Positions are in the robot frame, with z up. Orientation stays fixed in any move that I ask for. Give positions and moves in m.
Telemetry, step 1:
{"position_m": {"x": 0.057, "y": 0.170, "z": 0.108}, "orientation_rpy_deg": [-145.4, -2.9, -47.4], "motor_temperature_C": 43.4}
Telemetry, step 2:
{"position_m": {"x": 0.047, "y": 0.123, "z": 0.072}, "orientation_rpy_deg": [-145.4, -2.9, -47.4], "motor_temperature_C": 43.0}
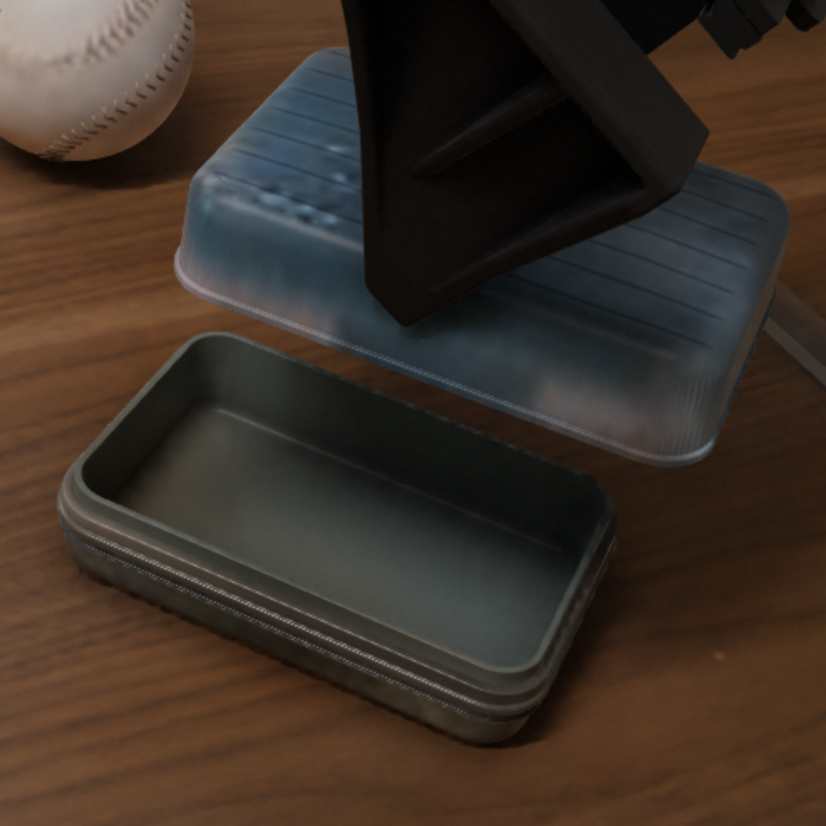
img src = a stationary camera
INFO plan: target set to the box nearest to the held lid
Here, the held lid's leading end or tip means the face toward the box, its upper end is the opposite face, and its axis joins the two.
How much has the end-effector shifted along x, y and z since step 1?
{"x": -0.010, "y": -0.047, "z": -0.036}

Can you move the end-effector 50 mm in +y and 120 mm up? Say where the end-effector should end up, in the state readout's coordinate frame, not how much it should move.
{"x": 0.047, "y": 0.173, "z": 0.192}
